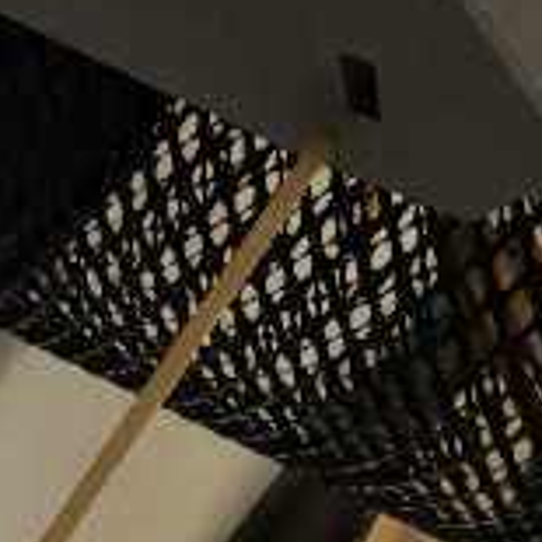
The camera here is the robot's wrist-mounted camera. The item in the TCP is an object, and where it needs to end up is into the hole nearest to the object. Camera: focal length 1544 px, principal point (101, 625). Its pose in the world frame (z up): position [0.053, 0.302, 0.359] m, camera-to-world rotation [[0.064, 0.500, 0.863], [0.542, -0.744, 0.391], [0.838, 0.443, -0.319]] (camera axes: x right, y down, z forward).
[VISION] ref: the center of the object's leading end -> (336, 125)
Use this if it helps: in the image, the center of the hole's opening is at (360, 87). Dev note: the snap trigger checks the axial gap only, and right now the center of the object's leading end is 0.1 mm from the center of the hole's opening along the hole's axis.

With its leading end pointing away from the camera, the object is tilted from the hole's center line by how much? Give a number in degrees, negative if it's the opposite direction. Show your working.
If it were straight, the object would be seen about 66° from end-on
It's seen about 67° from end-on
Its tail end leans 67 - 66 = 1° away from the camera, so its leading end points toward the camera
Answer: -1
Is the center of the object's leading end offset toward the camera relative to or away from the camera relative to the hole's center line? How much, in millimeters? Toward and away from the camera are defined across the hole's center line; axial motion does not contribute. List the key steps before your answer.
Leading end at (336, 125), hole at (360, 87)
Gap along the axis ≈ 0.1 mm
Pushed straight in, it lands at (337, 123)
Its miss has a component of 42.1 px away from the camera
Scale that way ≈ 8.27 px/mm
Offset = 42.1 / 8.27 = 5.1 mm
Answer: Away, 5.1 mm
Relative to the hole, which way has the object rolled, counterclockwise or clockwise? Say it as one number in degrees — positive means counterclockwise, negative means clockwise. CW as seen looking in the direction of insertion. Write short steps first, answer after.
Across its leading end, its midline runs from (327, 119) to (345, 131)
Matched to the hole, that would run from (326, 120) to (345, 129)
So it's rolled about 21° clockwise
Answer: -21
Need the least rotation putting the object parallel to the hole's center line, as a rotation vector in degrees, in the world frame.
[-4, -2, 1]
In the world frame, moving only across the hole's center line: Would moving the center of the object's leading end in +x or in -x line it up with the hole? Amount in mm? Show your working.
Move right ≈ 0.1 mm, along [0.32, 0.12, 0.94]
Move away from the camera ≈ -5.1 mm, along [0.88, 0.32, -0.34]
x: 0.1 × 0.32 + -5.1 × 0.88 = -4.5 mm
Answer: -x, 4.5 mm
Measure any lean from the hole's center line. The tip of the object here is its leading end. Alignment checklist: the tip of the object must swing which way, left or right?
left
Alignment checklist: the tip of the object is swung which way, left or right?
right
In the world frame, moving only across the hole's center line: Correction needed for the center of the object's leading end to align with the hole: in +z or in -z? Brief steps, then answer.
Move right ≈ 0.1 mm, along [0.32, 0.12, 0.94]
Move away from the camera ≈ -5.1 mm, along [0.88, 0.32, -0.34]
z: 0.1 × 0.94 + -5.1 × -0.34 = 1.8 mm
Answer: +z
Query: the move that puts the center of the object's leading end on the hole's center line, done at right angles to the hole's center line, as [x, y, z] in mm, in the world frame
[-4.4, -1.6, 1.9]
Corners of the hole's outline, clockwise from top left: (337, 50), (373, 63), (381, 122), (347, 109)
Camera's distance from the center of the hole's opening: 8.6 cm
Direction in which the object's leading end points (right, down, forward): [0.56, -0.83, 0.06]
